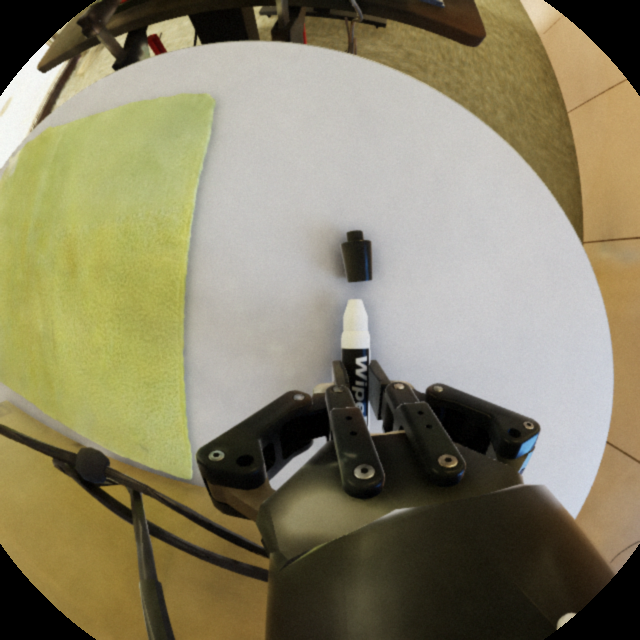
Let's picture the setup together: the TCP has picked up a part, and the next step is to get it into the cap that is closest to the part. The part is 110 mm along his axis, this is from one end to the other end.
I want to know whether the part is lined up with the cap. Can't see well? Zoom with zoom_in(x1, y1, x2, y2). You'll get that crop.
zoom_in(290, 260, 420, 390)
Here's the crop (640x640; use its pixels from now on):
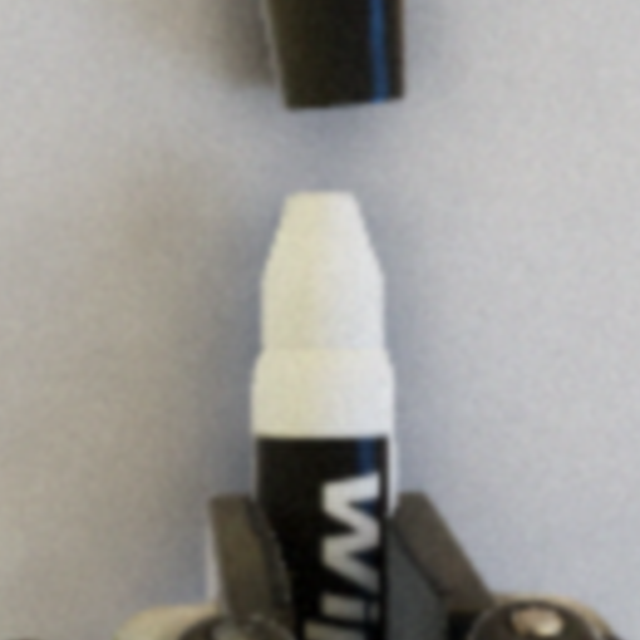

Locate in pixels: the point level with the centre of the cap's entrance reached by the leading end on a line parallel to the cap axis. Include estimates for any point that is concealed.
[312, 105]

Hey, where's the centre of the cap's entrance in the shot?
[344, 102]

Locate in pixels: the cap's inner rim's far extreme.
[343, 101]

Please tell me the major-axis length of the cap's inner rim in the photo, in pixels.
119 px

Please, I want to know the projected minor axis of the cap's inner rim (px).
2 px

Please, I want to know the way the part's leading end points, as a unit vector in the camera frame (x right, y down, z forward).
[-0.01, -1.00, 0.02]

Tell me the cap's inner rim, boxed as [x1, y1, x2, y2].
[285, 97, 404, 108]

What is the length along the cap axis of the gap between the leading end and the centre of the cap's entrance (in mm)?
11.1 mm

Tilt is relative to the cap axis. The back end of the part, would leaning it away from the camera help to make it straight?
Yes

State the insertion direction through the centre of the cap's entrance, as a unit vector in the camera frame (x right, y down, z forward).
[-0.11, -0.98, -0.14]

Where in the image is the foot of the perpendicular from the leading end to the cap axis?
[353, 192]

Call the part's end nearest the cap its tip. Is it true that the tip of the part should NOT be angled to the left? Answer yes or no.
no

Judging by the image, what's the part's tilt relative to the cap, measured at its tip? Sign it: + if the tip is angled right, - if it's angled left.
4.5°

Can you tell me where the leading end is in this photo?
[321, 196]
